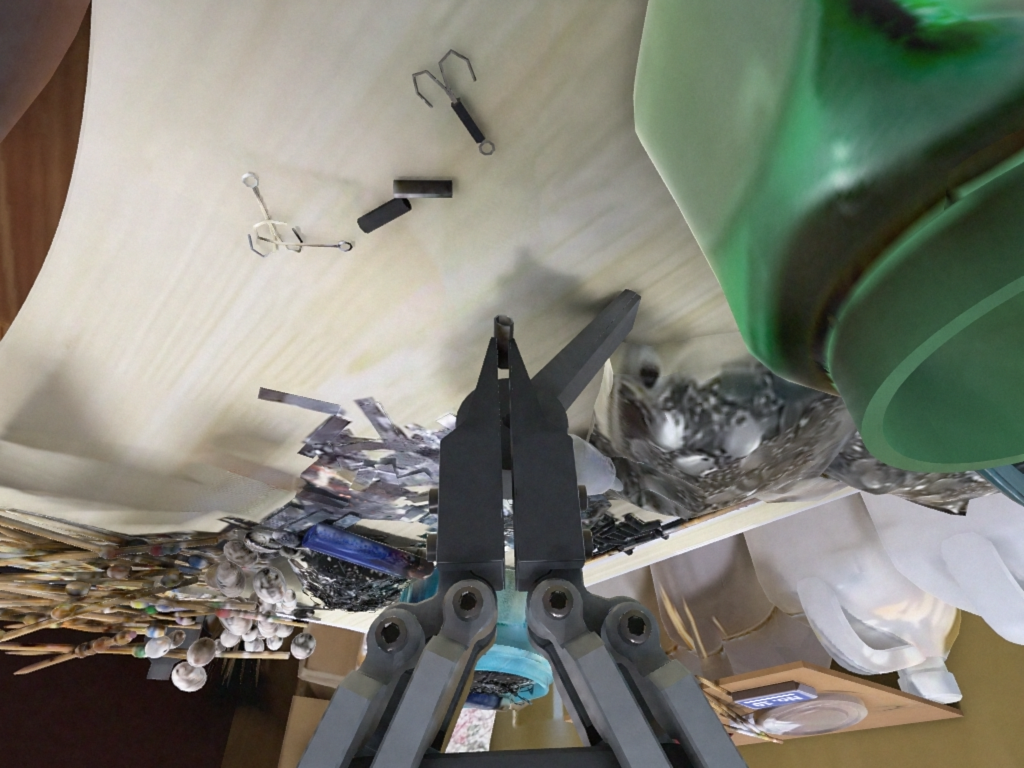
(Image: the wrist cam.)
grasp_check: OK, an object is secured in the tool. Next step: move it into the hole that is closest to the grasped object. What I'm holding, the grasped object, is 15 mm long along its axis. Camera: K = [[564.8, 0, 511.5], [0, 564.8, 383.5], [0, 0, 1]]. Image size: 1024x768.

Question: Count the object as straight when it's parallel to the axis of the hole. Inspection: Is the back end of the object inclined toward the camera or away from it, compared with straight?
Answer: The back end is inclined 5.5° away from the camera.
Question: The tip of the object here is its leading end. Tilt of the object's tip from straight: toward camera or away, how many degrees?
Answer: Toward, 5.5°
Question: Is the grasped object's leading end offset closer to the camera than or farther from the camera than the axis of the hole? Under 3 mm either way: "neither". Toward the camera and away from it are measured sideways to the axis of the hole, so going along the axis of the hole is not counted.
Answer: farther
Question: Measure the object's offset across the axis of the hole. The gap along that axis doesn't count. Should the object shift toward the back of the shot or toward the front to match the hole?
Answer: Toward the front
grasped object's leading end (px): [502, 363]
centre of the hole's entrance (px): [512, 421]
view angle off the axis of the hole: 34.2 degrees
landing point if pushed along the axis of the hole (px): [501, 405]
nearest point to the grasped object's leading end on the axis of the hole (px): [514, 380]
